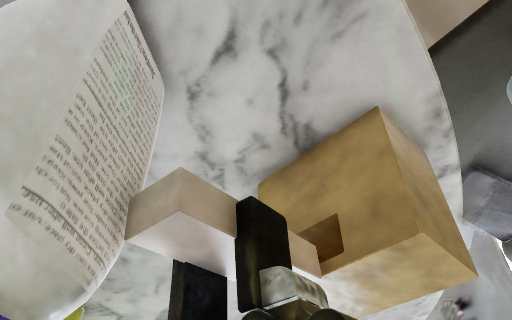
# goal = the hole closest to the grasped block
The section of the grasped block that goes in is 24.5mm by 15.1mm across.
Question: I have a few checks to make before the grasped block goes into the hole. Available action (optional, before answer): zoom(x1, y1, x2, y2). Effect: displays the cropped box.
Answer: zoom(100, 20, 400, 320)
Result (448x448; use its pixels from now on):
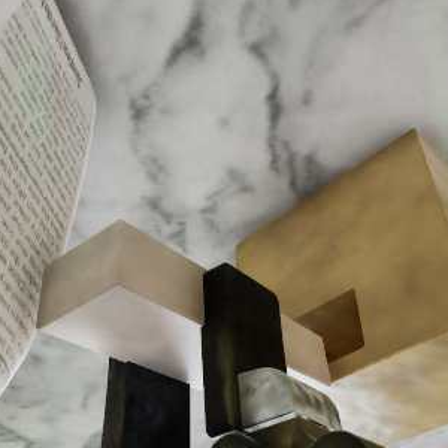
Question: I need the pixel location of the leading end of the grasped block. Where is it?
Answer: (291, 375)
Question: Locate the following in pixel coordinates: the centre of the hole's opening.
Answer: (319, 335)
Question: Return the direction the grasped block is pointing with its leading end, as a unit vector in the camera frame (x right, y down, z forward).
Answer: [0.62, 0.45, 0.64]
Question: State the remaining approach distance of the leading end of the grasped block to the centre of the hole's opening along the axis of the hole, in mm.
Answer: 7.6 mm
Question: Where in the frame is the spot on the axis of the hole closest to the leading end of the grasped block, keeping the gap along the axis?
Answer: (303, 325)
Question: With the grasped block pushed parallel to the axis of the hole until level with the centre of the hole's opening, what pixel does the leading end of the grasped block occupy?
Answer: (308, 384)
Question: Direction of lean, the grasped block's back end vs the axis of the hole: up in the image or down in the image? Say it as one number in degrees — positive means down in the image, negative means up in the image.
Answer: +0.7
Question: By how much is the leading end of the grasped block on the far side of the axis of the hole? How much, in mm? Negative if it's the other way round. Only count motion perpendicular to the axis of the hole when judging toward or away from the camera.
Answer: -5.0
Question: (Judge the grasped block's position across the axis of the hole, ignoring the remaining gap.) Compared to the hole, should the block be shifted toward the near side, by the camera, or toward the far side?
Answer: Toward the far side, 5.0 mm.
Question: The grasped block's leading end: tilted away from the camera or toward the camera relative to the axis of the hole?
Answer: away
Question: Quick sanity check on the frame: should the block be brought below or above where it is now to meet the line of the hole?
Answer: Above
